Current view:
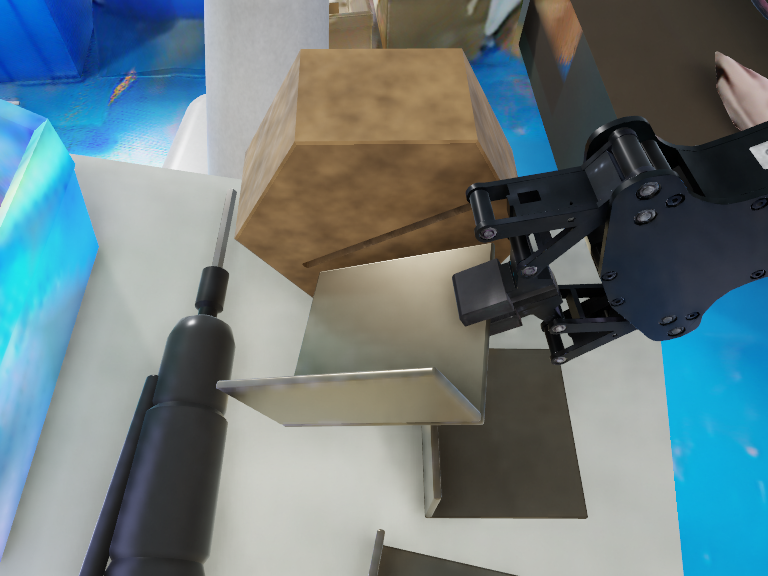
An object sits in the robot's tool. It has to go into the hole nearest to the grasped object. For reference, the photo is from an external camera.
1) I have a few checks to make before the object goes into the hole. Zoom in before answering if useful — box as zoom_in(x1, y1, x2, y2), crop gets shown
zoom_in(150, 60, 540, 450)
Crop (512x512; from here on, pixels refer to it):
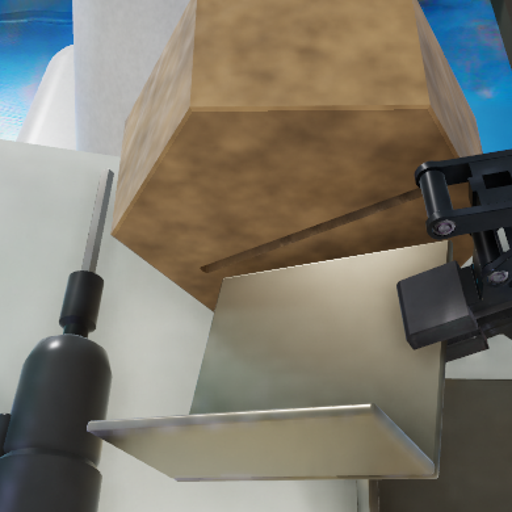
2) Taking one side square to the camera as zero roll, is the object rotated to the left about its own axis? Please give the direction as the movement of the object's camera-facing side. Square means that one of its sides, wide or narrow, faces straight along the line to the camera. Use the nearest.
yes
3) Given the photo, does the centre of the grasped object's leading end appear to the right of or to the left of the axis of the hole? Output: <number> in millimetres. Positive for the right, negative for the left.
6.6
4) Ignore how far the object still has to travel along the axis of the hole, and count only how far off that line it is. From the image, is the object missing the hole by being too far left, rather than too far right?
No
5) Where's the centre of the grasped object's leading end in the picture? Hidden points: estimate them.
(329, 261)
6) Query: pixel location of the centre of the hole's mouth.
(306, 233)
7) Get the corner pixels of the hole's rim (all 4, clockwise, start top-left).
(198, 267), (423, 185), (428, 194), (206, 273)
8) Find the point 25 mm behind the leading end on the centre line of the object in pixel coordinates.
(317, 331)
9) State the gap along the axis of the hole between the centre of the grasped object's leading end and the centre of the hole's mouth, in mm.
11.0
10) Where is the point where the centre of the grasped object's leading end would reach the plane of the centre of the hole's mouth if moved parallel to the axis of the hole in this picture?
(327, 233)
